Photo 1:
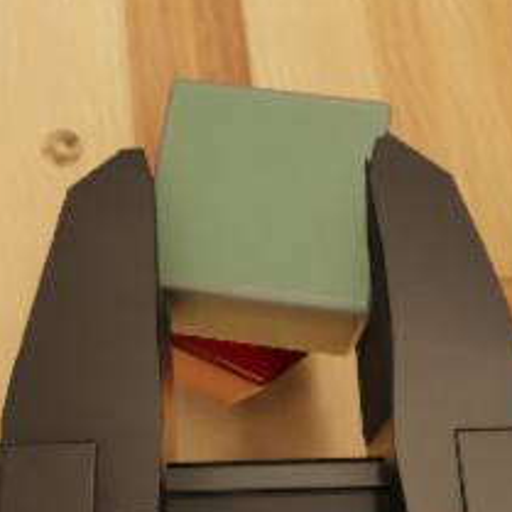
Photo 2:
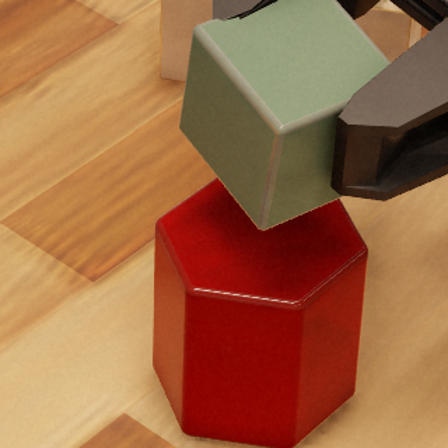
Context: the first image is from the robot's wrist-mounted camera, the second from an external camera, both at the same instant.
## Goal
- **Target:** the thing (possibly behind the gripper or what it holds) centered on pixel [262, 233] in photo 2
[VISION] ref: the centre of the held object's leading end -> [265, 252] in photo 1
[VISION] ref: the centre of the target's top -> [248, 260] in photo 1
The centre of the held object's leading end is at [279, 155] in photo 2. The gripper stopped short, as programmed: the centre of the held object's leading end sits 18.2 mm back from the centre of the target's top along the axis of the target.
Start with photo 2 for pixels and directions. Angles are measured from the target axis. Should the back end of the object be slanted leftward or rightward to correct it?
It should be slanted leftward.
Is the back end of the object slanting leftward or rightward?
It slants rightward.
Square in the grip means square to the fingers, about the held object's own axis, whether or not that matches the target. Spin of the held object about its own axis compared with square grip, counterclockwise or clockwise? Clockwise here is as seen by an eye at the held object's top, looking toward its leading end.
Clockwise
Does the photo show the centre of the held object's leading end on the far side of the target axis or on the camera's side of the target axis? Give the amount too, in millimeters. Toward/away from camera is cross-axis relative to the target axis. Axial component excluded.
Far side, 2.4 mm
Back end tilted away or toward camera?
toward
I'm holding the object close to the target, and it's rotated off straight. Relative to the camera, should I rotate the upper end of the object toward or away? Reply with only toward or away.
away
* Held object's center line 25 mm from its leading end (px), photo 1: [263, 196]
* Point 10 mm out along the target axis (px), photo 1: [257, 244]
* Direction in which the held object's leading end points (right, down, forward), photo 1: [0.04, 0.38, 0.92]
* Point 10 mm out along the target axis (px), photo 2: [264, 195]
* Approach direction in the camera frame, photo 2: [-0.04, 0.76, 0.65]
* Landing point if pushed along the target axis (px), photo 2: [275, 226]
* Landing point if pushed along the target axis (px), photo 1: [247, 279]
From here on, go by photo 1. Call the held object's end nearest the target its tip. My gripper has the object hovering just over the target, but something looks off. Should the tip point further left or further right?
Further left.
